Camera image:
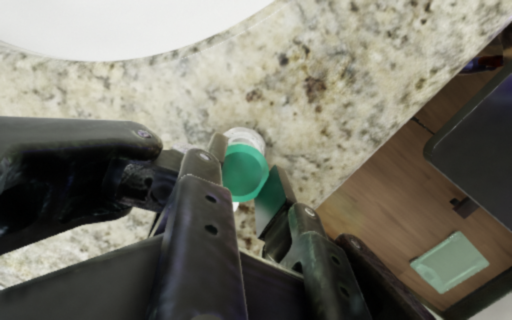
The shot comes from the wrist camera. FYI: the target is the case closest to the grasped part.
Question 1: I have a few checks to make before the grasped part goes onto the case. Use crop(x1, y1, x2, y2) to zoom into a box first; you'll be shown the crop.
crop(180, 110, 280, 210)
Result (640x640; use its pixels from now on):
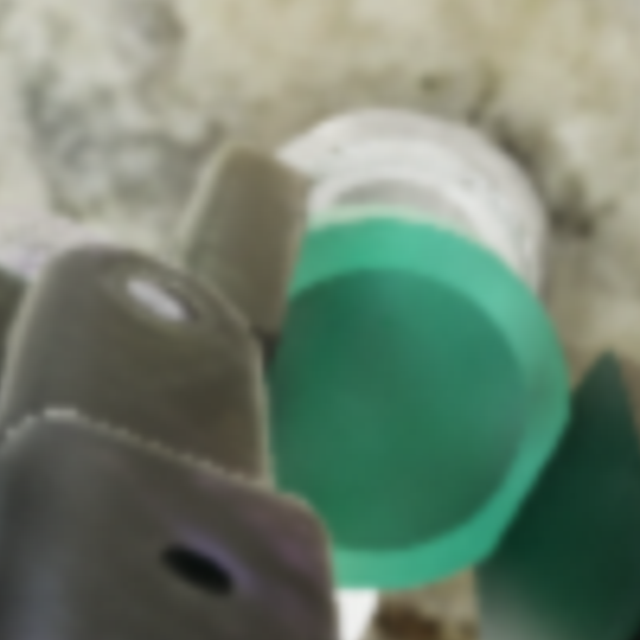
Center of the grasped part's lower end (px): (373, 382)
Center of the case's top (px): (389, 295)
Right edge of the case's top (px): (533, 315)
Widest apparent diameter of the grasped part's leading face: 365 px
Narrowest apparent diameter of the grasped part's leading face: 348 px
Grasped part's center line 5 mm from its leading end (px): (376, 399)
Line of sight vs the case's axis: 20.5 deg
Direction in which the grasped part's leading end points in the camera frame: [-0.12, -0.23, 0.97]
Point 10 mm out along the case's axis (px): (384, 335)
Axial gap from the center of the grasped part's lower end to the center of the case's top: 15.0 mm
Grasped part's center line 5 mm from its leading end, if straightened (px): (370, 407)
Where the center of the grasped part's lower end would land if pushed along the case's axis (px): (382, 318)

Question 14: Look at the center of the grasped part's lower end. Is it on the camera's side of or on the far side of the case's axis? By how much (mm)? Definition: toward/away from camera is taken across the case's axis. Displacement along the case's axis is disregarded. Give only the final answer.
Far side, 2.4 mm

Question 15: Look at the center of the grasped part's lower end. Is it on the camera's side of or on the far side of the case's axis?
Far side

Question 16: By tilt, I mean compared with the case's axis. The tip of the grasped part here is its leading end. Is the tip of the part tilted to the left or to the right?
The tip is tilted to the left.

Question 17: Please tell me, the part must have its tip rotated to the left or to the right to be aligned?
To the right.

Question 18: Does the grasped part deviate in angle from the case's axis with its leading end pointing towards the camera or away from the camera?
Away

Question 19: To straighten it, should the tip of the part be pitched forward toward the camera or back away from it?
The tip should be pitched forward toward the camera.
